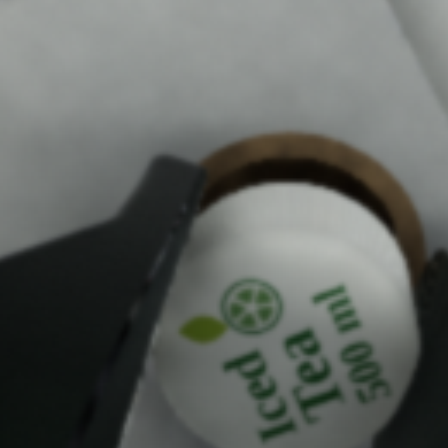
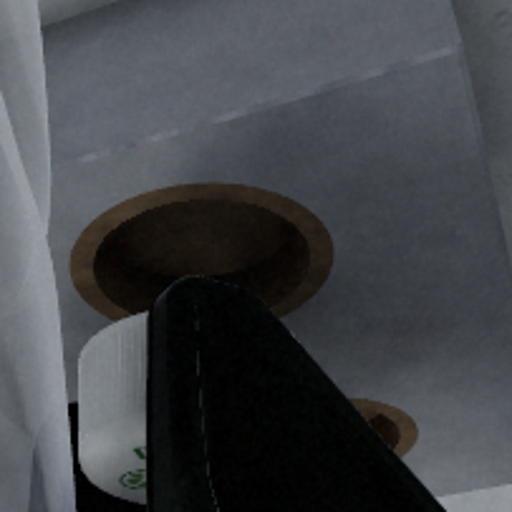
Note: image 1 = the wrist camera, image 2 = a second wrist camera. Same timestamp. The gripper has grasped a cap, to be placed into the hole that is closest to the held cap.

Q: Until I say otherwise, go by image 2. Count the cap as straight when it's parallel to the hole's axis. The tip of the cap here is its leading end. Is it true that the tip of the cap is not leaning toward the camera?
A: No
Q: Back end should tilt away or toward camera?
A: toward
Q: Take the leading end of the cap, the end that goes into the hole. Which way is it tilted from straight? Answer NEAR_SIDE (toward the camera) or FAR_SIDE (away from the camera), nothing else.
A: NEAR_SIDE
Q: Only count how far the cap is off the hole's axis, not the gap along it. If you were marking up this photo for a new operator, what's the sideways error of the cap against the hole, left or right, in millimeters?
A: Left, 2 mm
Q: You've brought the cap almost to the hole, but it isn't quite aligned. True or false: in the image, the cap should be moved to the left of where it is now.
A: False
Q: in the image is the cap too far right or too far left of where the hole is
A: too far left
